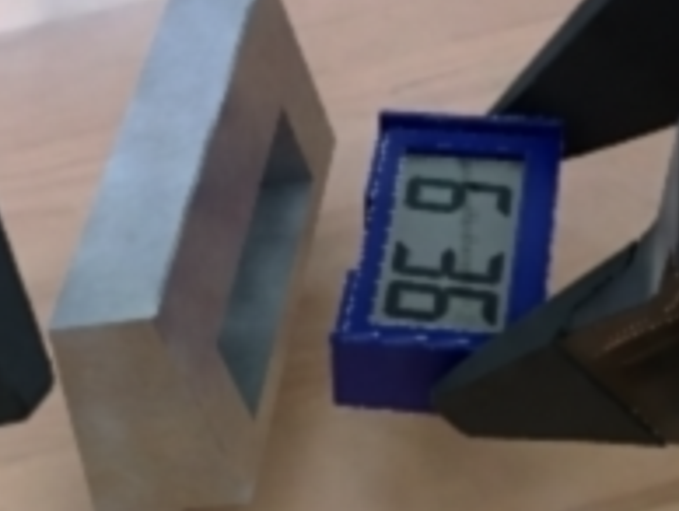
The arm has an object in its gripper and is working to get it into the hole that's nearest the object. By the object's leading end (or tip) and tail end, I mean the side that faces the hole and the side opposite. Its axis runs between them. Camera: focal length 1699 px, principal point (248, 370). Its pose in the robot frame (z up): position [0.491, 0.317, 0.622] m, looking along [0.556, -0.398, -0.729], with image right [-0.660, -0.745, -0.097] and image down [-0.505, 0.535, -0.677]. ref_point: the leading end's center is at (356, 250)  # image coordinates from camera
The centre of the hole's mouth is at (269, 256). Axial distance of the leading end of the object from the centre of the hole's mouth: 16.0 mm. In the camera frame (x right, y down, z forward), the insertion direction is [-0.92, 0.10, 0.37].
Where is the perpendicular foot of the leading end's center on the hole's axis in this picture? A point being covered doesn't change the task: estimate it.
(353, 245)

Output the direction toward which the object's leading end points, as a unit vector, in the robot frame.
[0.79, 0.61, 0.02]

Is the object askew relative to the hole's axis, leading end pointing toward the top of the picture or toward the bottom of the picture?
Up

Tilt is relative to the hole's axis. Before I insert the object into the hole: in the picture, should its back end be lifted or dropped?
Lifted

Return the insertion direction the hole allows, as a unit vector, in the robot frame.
[0.77, 0.59, -0.24]

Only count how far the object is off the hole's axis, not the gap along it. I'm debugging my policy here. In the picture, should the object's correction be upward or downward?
Upward

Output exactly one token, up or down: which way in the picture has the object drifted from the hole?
down

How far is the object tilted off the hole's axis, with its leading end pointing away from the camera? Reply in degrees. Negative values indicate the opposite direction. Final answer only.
-10

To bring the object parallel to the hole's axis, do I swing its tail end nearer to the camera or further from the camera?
Nearer

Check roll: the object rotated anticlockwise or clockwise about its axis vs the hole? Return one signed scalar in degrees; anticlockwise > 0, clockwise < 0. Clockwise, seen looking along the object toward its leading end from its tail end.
-1

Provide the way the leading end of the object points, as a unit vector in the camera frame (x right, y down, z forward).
[-0.98, -0.08, 0.18]

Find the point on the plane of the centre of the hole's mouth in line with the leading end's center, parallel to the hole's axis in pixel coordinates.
(272, 261)
